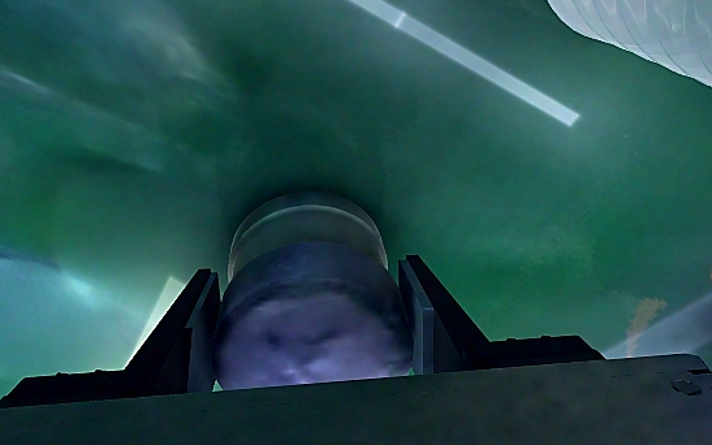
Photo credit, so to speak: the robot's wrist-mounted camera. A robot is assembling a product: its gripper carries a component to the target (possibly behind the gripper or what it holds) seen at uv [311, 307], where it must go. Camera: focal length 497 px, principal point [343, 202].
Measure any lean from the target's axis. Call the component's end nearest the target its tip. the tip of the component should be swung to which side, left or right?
left
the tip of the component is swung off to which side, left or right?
right
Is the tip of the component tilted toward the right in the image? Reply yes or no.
yes
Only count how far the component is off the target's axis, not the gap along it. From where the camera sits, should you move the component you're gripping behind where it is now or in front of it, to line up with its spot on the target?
Behind
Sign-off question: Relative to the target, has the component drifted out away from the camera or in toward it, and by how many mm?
In toward the camera, 2.6 mm
